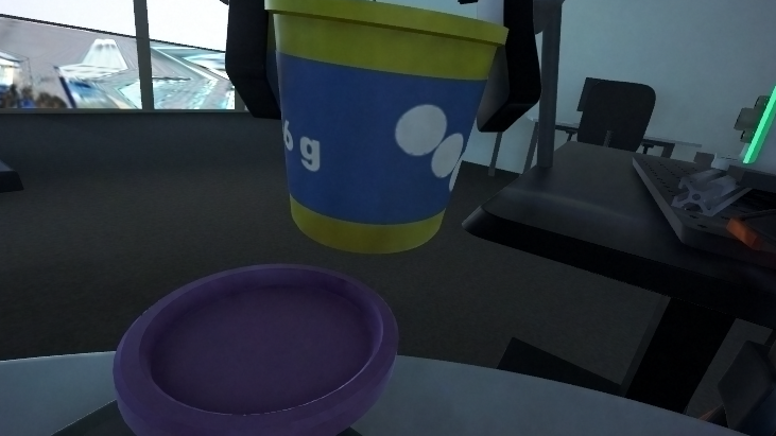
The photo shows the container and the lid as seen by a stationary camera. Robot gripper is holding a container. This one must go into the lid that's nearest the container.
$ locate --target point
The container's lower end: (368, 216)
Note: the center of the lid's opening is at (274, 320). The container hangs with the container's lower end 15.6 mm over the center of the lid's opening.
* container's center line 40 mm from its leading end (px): (384, 49)
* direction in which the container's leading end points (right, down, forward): [-0.13, 0.90, 0.41]
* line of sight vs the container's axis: 63°
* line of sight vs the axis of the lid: 54°
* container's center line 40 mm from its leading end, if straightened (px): (387, 51)
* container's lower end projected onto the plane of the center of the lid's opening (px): (361, 269)
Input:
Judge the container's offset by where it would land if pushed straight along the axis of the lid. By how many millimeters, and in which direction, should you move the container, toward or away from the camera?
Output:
23.3 mm toward the camera
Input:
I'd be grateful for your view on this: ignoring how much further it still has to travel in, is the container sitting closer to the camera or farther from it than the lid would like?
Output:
farther
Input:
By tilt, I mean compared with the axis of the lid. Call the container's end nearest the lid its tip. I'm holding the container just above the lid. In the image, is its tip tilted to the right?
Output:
Yes
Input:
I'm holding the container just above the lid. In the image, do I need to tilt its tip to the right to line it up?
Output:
No
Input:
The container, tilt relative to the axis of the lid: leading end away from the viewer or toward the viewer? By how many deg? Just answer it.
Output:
away, 6°
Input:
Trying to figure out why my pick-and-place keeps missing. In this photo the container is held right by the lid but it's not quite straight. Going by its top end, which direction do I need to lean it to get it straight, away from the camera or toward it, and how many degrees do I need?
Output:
Away from the camera, 6°
